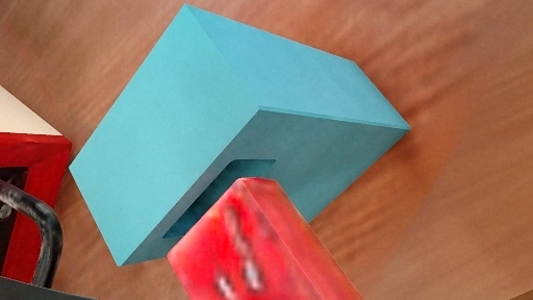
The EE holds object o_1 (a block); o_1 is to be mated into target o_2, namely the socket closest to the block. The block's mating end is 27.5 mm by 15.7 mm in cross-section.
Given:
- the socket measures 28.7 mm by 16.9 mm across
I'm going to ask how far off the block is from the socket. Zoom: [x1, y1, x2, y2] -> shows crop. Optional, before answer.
[80, 70, 310, 300]
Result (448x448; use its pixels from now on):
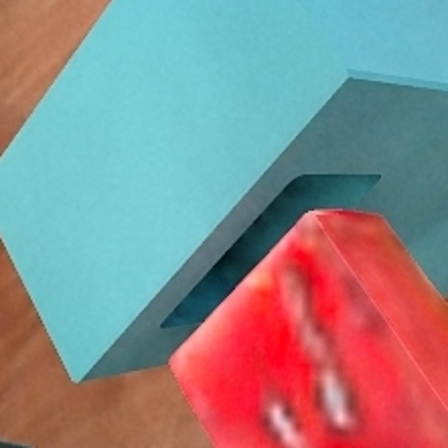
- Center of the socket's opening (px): (270, 251)
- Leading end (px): (273, 283)
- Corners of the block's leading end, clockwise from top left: (306, 202), (382, 209), (245, 351), (160, 359)
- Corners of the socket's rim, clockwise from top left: (296, 173), (385, 174), (250, 314), (155, 329)
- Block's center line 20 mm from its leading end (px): (364, 424)
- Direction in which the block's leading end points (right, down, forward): [-0.54, -0.72, 0.43]
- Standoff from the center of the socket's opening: 3.8 mm
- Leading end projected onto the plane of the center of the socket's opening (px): (257, 258)
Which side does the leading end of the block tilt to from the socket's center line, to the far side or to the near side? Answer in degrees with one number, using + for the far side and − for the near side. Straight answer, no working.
+2
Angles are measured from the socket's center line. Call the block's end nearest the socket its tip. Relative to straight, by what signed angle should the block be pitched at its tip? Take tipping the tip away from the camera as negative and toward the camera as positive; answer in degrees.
+2°
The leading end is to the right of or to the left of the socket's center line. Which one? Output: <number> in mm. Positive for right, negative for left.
-1.8
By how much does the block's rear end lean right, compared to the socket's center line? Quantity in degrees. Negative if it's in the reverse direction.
+1
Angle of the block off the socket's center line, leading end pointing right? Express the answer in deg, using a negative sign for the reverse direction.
-1
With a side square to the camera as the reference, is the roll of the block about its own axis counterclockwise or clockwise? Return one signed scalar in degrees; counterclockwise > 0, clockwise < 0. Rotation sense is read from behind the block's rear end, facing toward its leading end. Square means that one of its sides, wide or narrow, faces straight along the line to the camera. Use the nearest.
+31
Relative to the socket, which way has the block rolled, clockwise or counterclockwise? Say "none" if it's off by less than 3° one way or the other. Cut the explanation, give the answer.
Clockwise
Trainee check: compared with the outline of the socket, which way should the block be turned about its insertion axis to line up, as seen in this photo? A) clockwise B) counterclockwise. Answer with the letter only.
B
